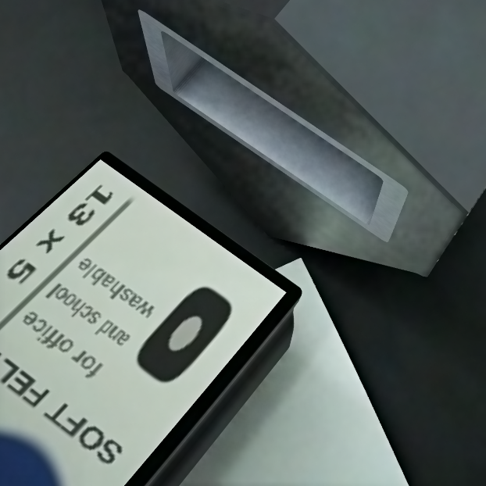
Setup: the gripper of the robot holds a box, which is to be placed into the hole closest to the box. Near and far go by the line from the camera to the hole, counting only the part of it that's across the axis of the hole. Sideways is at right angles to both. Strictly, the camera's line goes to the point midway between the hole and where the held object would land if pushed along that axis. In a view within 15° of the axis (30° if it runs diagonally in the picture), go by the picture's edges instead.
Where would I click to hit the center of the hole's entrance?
(270,132)
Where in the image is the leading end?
(201,248)
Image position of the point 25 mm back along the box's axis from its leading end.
(119,336)
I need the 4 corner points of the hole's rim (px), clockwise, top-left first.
(160,28), (384,180), (369,226), (173,92)
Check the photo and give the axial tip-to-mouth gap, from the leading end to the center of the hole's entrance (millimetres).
26.6
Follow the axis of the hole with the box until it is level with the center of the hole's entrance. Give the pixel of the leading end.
(276,153)
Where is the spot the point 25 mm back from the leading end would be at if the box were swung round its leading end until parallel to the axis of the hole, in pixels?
(124,346)
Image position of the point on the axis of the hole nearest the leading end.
(192,230)
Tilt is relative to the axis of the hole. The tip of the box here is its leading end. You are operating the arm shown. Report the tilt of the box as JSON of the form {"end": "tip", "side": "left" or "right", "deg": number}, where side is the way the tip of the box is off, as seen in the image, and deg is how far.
{"end": "tip", "side": "right", "deg": 5.1}
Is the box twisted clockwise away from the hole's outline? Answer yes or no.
No
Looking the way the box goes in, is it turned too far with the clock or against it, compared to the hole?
Against it
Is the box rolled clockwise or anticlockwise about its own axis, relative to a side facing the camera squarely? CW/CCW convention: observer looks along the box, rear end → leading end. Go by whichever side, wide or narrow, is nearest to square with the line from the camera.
anticlockwise
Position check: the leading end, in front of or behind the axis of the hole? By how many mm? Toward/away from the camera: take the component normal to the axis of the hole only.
9.3 mm behind
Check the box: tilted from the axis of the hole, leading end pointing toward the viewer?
no
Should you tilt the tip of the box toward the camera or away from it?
toward
